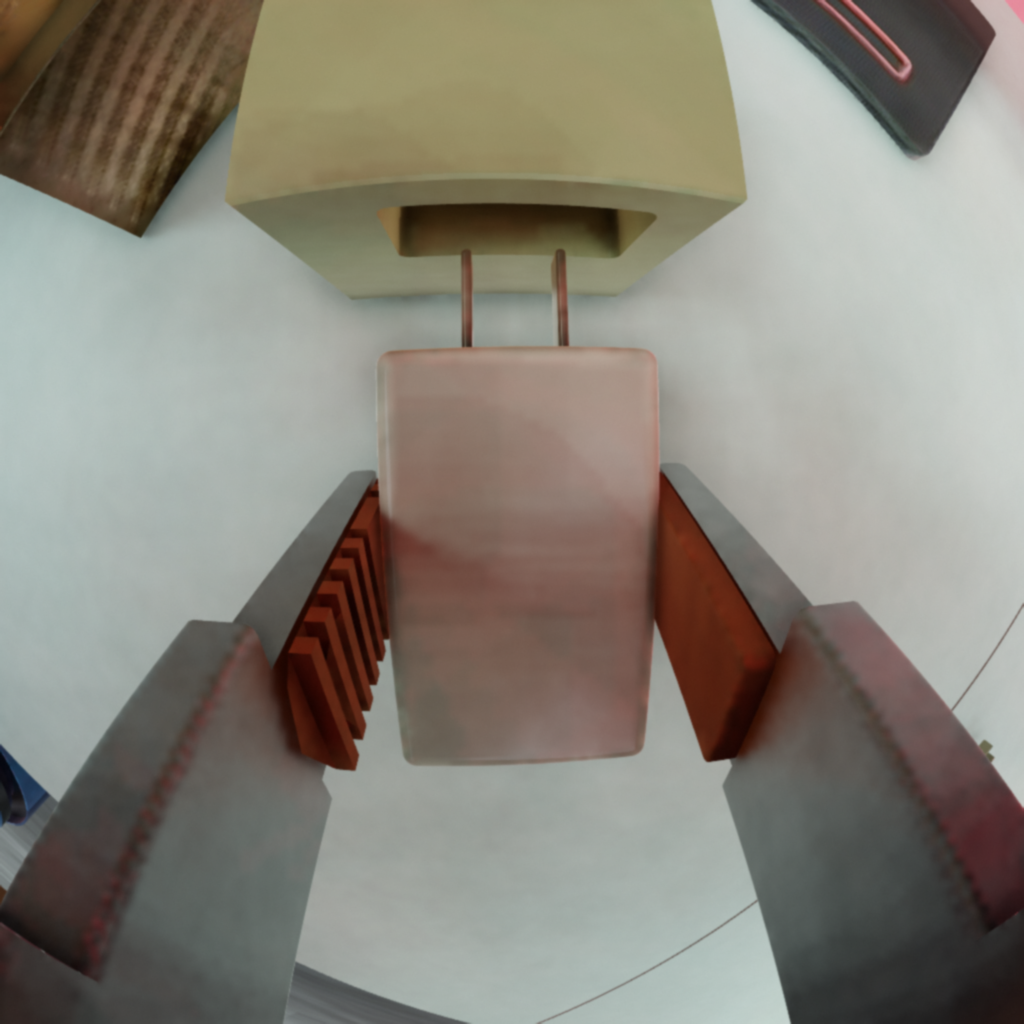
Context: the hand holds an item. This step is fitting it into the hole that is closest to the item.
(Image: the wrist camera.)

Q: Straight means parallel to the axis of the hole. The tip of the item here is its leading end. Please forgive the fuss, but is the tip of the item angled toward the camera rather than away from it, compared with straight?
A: No
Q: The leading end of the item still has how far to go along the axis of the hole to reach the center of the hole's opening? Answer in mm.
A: 3 mm
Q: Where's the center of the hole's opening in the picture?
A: (514, 232)
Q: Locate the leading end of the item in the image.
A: (512, 255)
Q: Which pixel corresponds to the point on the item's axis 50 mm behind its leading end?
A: (519, 611)
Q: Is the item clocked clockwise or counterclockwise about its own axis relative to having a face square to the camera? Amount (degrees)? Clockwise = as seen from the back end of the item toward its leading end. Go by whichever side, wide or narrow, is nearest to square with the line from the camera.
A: Clockwise, 3°
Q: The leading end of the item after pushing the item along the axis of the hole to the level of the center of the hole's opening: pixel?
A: (512, 232)
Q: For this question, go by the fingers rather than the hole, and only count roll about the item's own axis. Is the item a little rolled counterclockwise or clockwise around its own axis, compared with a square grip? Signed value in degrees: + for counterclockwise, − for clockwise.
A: -2
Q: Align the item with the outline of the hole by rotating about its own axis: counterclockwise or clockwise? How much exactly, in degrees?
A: Clockwise, 1°
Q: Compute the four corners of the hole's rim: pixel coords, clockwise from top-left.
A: (373, 208), (661, 213), (616, 259), (400, 257)
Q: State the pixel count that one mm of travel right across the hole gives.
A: 7.2
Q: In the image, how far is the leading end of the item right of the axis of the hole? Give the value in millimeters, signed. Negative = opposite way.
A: 0
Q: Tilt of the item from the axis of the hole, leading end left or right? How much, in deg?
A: Left, 1°
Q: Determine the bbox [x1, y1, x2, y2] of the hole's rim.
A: [373, 208, 661, 259]
